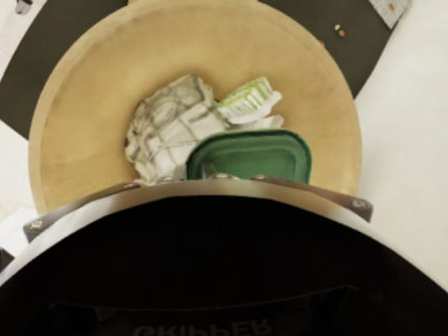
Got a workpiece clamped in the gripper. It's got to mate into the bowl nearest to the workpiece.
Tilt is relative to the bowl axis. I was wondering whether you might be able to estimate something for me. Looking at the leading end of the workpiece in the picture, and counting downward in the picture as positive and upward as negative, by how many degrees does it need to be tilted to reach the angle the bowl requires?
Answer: +11°
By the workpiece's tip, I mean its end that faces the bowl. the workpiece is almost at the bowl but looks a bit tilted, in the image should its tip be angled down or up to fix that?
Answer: its tip should be angled down.
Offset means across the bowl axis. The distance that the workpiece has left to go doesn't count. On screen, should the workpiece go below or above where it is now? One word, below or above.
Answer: above
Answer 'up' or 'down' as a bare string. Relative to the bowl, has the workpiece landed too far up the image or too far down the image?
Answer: down
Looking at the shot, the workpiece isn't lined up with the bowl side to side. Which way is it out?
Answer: Right
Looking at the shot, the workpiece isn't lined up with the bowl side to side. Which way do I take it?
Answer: Left
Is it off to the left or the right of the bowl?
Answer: right
